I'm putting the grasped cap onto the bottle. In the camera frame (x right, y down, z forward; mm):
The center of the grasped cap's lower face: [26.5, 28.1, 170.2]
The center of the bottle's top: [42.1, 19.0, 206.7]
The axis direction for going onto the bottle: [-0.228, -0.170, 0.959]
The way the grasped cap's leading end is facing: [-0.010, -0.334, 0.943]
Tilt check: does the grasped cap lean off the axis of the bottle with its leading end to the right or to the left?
right
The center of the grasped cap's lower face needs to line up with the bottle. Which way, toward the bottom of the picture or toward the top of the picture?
up
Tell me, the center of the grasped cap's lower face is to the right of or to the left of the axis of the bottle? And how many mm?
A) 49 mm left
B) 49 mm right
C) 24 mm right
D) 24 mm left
D
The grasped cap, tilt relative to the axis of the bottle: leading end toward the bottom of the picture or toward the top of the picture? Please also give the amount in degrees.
up, 9°
